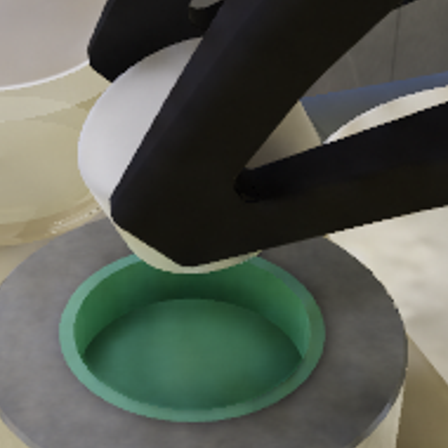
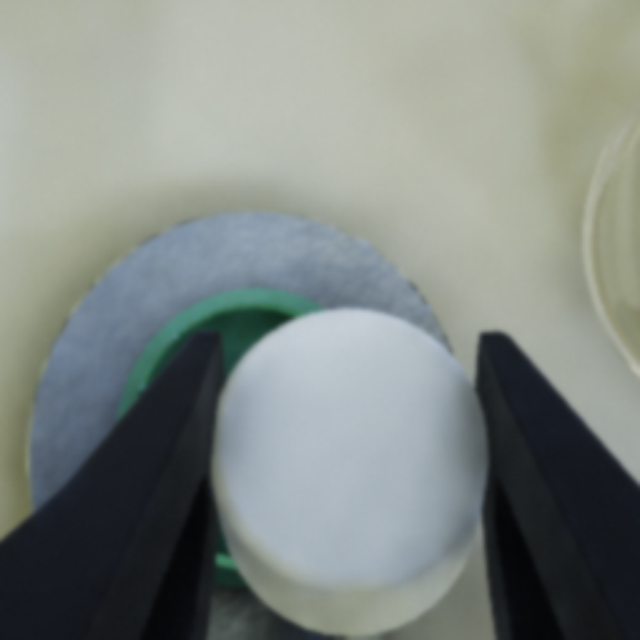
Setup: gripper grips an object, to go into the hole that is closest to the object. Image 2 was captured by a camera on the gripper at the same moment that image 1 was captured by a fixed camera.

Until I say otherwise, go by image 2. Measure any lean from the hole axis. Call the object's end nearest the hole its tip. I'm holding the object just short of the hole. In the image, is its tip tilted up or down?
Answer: Down
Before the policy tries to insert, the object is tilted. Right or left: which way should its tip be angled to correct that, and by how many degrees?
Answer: Left, 9 degrees
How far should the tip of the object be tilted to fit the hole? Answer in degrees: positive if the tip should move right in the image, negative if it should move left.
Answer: -9°
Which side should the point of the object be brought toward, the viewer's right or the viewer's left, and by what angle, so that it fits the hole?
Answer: The viewer's left, 9°
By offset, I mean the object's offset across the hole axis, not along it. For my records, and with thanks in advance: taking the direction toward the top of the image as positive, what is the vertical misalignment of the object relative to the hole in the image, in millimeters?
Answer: -5.5 mm
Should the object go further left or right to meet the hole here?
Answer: left
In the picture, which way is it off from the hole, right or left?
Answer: right
